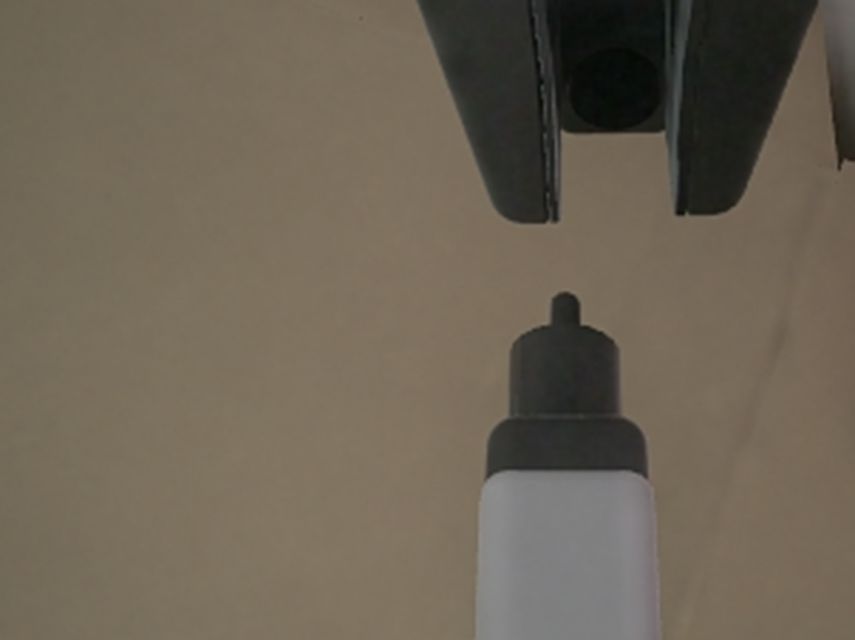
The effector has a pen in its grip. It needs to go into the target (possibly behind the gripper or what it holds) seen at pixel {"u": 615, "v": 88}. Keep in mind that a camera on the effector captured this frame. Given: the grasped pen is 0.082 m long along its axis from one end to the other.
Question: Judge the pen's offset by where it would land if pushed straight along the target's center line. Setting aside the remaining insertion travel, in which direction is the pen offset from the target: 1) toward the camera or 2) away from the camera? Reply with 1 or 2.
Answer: 2
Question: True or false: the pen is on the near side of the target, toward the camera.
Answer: False
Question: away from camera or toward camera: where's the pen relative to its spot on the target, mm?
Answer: away from camera, 3.5 mm
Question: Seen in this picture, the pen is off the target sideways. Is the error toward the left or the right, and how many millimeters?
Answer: Toward the left, 4.7 mm
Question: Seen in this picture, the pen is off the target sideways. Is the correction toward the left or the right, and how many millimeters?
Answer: Toward the right, 4.7 mm
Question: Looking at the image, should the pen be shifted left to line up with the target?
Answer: No
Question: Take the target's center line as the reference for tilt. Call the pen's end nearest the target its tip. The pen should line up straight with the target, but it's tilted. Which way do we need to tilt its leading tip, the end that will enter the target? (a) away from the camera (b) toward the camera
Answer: b
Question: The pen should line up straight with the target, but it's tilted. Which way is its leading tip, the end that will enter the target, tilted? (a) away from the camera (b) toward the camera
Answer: a
